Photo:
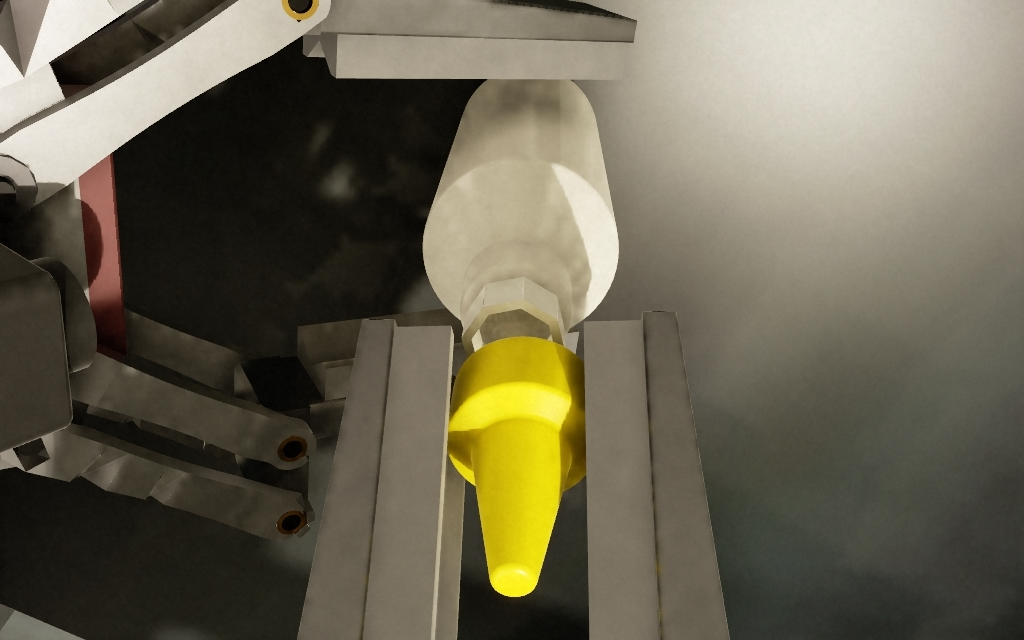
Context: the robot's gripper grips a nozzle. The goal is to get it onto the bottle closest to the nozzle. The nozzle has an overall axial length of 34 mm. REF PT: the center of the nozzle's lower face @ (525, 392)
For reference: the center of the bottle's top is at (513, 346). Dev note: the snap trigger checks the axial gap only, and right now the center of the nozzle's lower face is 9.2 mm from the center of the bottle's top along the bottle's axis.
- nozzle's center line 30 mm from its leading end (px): (515, 556)
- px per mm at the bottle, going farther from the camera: 6.0
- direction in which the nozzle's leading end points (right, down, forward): [0.05, -0.55, 0.83]
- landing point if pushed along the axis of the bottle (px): (526, 360)
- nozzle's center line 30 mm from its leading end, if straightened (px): (519, 532)

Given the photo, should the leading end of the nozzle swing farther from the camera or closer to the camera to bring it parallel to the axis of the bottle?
farther

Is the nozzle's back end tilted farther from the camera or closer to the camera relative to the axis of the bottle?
farther

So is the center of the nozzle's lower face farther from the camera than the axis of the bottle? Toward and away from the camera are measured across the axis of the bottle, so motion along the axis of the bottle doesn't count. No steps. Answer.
yes

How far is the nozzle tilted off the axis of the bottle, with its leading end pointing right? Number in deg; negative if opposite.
1
